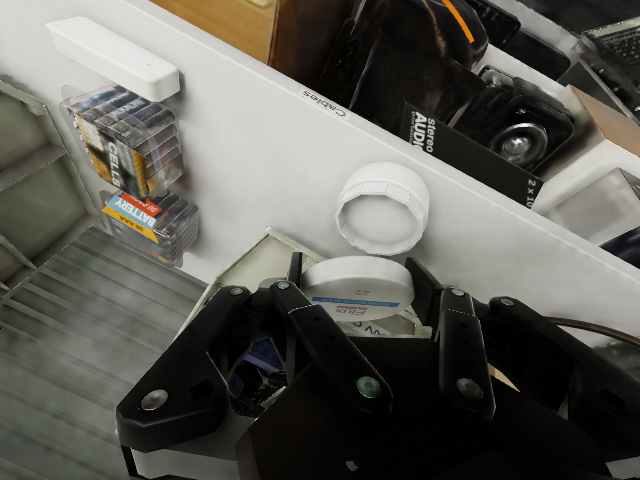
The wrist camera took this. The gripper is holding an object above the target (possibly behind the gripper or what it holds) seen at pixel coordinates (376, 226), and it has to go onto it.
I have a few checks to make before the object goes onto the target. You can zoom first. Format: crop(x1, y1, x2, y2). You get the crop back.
crop(280, 150, 530, 400)
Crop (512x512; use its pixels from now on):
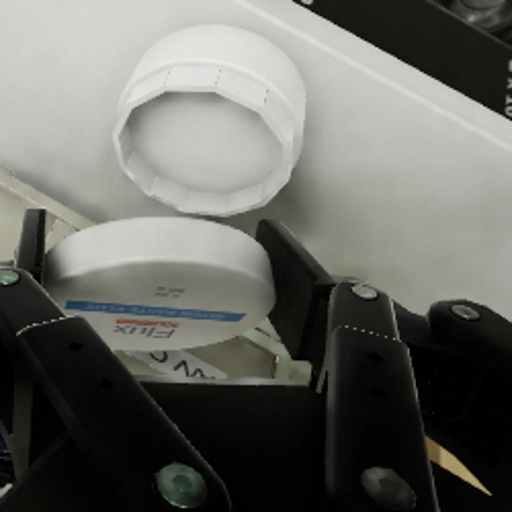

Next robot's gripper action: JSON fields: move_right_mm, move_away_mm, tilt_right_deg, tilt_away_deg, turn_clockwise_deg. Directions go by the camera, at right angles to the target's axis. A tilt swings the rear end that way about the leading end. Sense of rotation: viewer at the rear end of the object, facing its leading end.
{"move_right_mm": 2.9, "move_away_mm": -6.1, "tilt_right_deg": -19, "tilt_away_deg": -6, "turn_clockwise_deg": 0}
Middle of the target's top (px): [197, 157]
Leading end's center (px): [151, 272]
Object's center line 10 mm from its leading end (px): [153, 305]
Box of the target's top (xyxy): [113, 85, 290, 215]
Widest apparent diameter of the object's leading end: 230 px
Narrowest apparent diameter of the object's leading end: 99 px
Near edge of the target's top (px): [220, 88]
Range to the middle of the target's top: 18.2 cm
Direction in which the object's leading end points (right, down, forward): [0.01, -0.82, 0.57]
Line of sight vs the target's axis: 45 degrees
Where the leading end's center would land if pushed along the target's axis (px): [185, 167]
